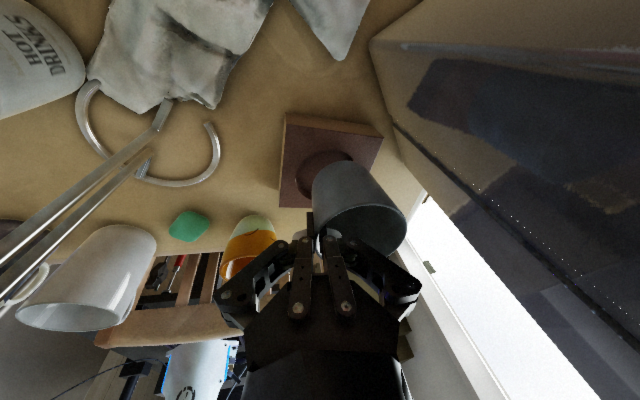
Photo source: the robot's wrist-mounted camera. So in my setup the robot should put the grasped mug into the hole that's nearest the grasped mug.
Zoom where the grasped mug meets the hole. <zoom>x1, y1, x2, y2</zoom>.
<zoom>280, 120, 420, 260</zoom>
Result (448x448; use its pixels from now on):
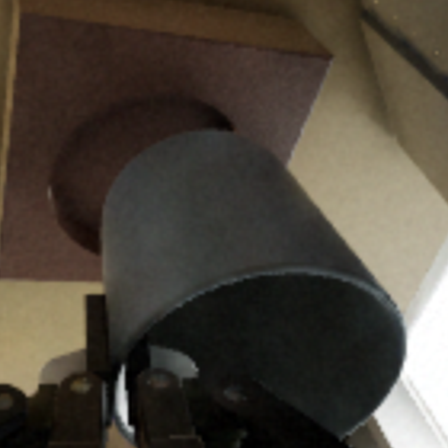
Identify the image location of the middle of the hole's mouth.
[149, 185]
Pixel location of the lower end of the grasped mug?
[197, 216]
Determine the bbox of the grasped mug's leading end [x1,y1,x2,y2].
[102, 128, 291, 289]
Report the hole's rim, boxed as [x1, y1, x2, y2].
[49, 93, 247, 261]
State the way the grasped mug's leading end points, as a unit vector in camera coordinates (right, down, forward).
[-0.11, -0.60, 0.79]
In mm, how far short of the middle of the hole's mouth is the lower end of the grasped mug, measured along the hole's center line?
21.5 mm
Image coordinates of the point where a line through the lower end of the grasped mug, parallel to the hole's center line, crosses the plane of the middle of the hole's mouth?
[184, 186]
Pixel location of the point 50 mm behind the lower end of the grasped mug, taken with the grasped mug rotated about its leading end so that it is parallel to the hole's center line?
[234, 304]
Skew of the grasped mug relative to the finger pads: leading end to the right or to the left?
left
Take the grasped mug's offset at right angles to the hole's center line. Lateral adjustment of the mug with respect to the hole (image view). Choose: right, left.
Left
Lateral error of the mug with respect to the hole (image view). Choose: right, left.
Right
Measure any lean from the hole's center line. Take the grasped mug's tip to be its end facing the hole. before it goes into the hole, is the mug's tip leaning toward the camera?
no
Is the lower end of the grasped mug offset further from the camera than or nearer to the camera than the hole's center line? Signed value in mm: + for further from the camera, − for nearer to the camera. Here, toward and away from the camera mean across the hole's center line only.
7.3
